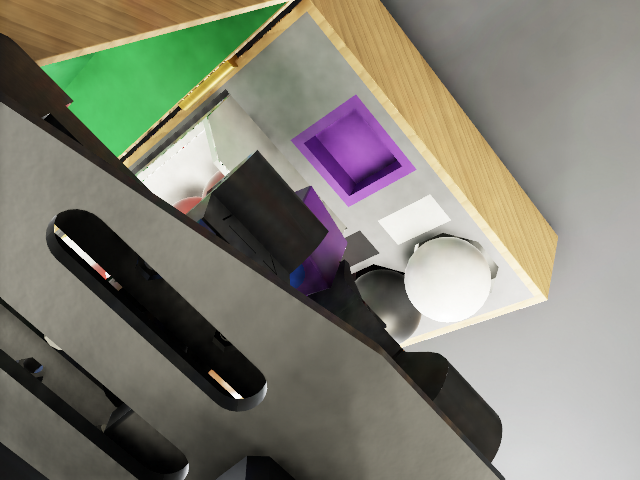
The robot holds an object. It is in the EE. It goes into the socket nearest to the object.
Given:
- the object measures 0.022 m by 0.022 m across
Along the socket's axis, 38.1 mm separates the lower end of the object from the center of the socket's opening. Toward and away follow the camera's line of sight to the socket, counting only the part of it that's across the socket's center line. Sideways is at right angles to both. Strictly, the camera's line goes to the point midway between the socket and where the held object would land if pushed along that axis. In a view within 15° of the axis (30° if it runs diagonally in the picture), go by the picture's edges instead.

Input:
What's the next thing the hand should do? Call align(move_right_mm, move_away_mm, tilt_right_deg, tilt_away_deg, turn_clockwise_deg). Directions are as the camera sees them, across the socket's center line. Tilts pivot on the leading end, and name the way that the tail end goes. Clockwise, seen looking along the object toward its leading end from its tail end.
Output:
align(1.6, -4.1, -4, 7, -10)

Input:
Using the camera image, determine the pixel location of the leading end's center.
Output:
(300, 225)

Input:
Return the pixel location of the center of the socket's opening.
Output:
(352, 154)

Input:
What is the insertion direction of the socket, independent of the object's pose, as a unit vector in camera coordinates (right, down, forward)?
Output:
[0.36, -0.60, 0.71]

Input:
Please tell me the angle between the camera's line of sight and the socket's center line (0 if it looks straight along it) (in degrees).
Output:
37

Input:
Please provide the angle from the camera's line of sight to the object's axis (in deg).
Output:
38

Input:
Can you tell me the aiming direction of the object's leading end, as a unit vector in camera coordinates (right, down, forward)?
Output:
[0.25, -0.57, 0.79]

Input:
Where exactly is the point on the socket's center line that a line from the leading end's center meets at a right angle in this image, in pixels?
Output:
(310, 220)

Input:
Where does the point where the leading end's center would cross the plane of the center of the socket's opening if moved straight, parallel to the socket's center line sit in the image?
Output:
(343, 160)
